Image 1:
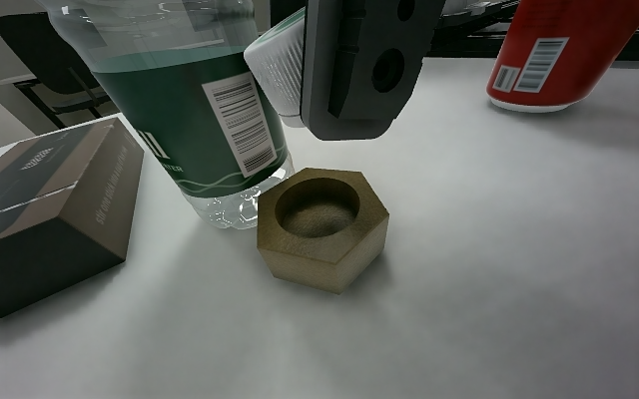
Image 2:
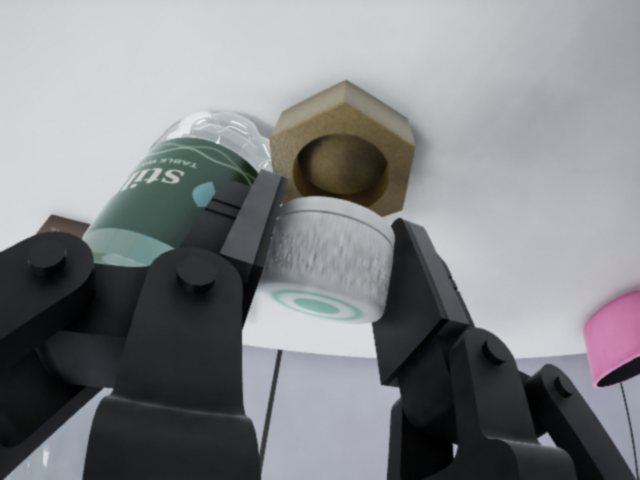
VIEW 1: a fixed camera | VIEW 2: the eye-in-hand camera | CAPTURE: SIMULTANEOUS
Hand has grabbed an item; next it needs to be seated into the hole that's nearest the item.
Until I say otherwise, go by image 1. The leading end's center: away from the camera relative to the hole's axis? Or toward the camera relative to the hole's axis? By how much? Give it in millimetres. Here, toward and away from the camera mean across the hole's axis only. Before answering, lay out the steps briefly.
Image 1: leading end at (325,97), hole at (316,203)
Image 2: leading end at (334,231), hole at (340,176)
Let g be the gap along the axis, d the offset away from image 1's camera, and s the offset to the right in image 1
s ≈ 8.1 mm
In image 1 it looks 31.3 mm out along the axis: 0.73 g + 0.68 d - 0.05 s = 31.3
In image 2 it looks 13.5 mm out along the axis: 0.58 g - 0.48 d - 0.65 s = 13.5
Solving: g = 37.6 mm, d = 6.3 mm
Answer: 6.3 mm away
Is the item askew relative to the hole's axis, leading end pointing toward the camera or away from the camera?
away
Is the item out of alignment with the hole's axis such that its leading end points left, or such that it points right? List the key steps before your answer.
Leading end at (325,97)
10 mm back along its center line: (311,61)
If it were straight, that would be at (322,57)
The difference has a component of 11.0 px left
At about 3.7 px/mm, that's 11.0 / 3.7 = 3.0 mm
Its back end leans asin(3.0 / 10) = 17° that way, so its leading end points right
Answer: right
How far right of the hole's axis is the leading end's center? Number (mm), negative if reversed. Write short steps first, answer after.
Leading end at (325,97), hole at (316,203)
Gap along the axis ≈ 37.6 mm
Pushed straight in, it lands at (334,190)
Its miss has a component of 19.3 px right
Scale that way ≈ 2.39 px/mm
Offset = 19.3 / 2.39 = 8.1 mm
Answer: +8.1
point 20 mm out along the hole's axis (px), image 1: (309,161)
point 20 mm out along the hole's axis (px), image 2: (337,214)
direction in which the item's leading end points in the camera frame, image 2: [0.22, -0.87, 0.43]
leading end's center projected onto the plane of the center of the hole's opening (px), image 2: (342,151)
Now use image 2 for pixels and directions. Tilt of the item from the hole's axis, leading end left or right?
right
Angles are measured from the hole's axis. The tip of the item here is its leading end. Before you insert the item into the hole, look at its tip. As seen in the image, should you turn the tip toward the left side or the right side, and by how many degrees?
The left side, 7 degrees
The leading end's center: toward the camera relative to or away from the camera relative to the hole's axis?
toward
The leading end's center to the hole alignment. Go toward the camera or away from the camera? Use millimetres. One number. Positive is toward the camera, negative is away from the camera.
-10.3
